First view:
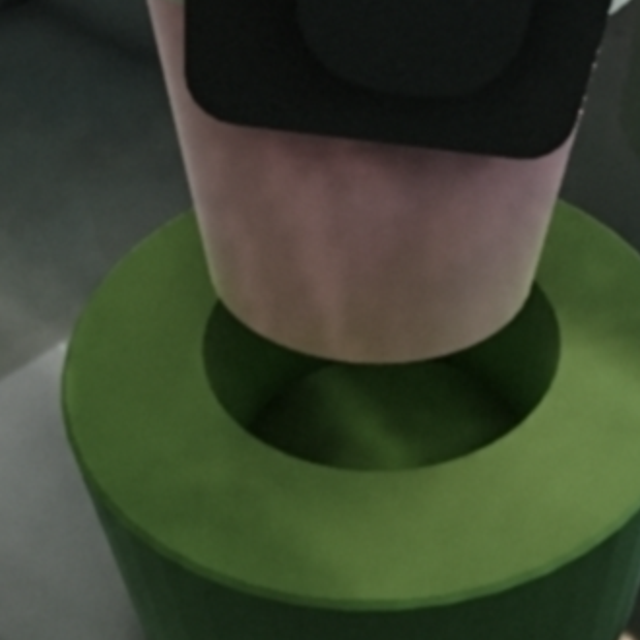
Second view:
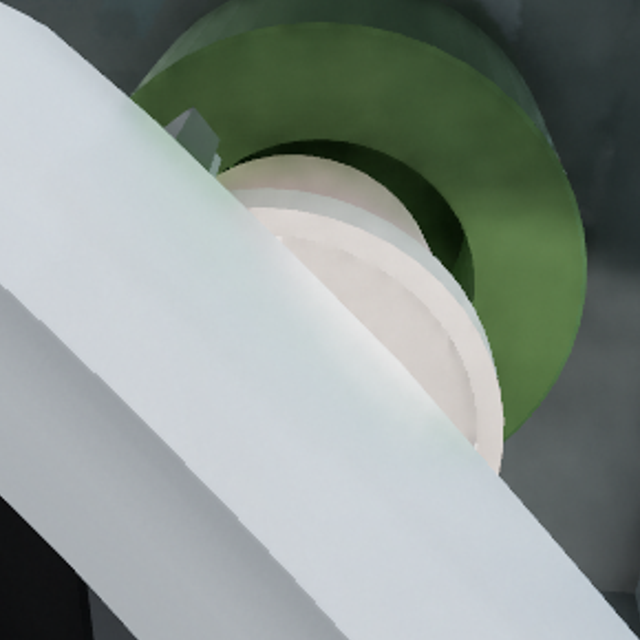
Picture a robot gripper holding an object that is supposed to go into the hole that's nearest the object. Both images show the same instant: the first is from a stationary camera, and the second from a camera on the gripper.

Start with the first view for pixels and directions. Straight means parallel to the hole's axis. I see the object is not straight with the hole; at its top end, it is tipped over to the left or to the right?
It is tipped to the right.
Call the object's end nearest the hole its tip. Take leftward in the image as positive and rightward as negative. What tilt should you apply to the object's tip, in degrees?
-3°
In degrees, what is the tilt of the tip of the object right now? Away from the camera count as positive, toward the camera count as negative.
-3°
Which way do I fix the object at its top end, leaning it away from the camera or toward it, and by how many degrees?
Toward the camera, 3°
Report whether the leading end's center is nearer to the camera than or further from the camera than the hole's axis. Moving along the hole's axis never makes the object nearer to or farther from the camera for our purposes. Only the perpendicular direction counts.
Further
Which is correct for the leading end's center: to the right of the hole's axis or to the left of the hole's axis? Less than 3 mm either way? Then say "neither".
neither
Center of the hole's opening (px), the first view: (383, 331)
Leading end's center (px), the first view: (373, 257)
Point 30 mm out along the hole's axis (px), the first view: (377, 148)
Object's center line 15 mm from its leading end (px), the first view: (376, 161)
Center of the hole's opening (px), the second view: (321, 286)
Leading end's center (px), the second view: (294, 292)
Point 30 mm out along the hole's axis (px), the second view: (308, 373)
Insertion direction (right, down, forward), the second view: [0.08, -0.42, 0.90]
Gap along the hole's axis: 10 mm
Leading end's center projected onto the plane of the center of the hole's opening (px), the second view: (299, 267)
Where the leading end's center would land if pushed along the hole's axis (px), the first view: (375, 309)
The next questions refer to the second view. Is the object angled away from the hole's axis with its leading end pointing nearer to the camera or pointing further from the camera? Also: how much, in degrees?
Further, 5°
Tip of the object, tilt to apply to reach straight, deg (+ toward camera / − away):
5°
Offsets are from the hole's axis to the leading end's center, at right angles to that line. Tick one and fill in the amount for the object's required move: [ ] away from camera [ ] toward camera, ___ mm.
Away from camera, 3 mm
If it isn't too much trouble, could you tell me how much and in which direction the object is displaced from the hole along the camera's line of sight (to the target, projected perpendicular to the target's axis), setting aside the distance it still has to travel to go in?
3 mm toward the camera
